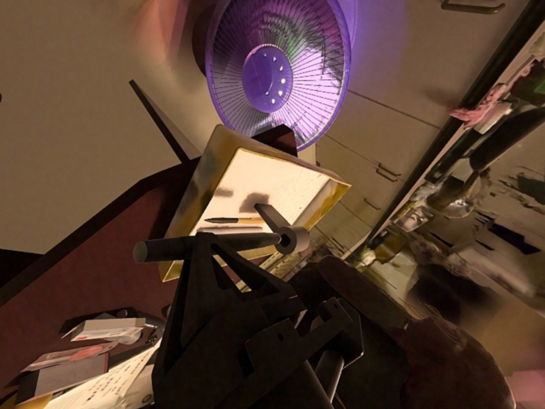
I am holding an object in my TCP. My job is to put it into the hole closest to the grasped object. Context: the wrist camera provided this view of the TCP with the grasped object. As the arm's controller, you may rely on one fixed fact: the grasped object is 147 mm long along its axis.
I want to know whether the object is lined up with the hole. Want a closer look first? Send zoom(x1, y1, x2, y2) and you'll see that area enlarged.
zoom(240, 180, 340, 280)
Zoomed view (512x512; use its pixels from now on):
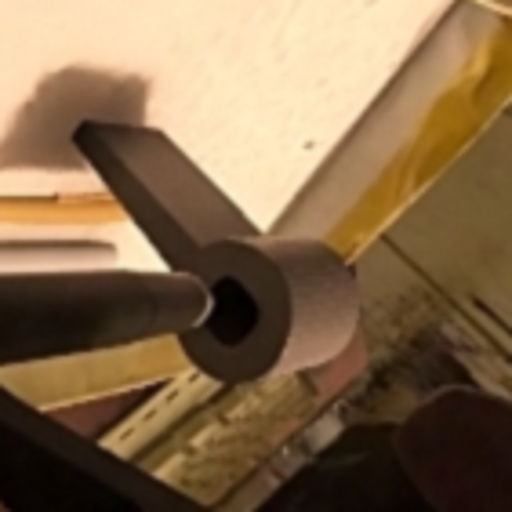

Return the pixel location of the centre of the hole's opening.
(228, 311)

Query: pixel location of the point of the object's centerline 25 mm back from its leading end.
(127, 307)

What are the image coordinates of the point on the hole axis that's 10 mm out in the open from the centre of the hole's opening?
(208, 314)

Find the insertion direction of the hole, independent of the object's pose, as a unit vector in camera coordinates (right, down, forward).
[0.58, 0.07, 0.81]

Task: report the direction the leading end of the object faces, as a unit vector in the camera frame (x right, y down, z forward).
[0.59, 0.09, 0.80]

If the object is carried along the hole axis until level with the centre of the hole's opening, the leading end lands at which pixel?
(255, 292)

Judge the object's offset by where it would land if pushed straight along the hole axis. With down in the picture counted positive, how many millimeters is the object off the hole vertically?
-4.0 mm

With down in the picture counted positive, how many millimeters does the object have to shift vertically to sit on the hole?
4.0 mm

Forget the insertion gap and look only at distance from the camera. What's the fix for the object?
Move it away from the camera.

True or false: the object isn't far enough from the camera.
True
